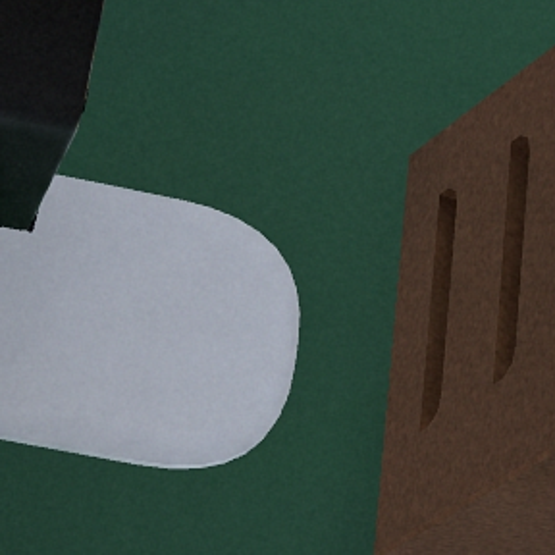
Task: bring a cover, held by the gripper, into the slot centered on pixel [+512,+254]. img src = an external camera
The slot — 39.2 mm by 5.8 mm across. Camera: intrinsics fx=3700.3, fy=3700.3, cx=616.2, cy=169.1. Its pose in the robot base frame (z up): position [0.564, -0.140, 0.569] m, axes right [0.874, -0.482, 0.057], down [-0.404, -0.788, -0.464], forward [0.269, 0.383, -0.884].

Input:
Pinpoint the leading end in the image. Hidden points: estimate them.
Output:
(296, 354)
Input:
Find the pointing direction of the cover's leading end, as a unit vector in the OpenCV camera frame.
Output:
[0.95, 0.20, 0.23]
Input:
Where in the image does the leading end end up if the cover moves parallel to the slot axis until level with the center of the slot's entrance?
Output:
(488, 412)
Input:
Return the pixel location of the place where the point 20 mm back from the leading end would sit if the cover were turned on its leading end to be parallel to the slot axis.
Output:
(166, 314)
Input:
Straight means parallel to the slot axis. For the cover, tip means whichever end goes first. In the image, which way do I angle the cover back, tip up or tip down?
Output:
Tip down
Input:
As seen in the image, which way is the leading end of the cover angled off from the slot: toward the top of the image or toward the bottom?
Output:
top
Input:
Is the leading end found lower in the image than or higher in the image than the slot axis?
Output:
Lower
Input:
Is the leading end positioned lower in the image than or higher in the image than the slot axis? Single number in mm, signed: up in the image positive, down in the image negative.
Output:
-22.5
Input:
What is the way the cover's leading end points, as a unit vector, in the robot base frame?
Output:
[0.81, -0.53, -0.24]
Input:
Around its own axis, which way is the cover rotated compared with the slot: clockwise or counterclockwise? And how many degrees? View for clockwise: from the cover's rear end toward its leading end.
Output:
3° clockwise
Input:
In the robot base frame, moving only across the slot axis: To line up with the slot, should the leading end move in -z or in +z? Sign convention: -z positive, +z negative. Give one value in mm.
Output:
-3.2
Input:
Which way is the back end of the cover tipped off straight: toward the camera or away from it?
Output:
The back end is tipped away from the camera.
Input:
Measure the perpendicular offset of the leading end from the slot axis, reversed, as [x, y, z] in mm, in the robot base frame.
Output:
[14.0, 19.1, 3.2]
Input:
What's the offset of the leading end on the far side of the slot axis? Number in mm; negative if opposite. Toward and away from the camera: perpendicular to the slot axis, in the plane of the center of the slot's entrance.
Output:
-8.0
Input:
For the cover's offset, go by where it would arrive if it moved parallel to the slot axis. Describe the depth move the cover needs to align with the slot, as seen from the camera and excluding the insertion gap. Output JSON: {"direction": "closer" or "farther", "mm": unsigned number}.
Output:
{"direction": "farther", "mm": 8.0}
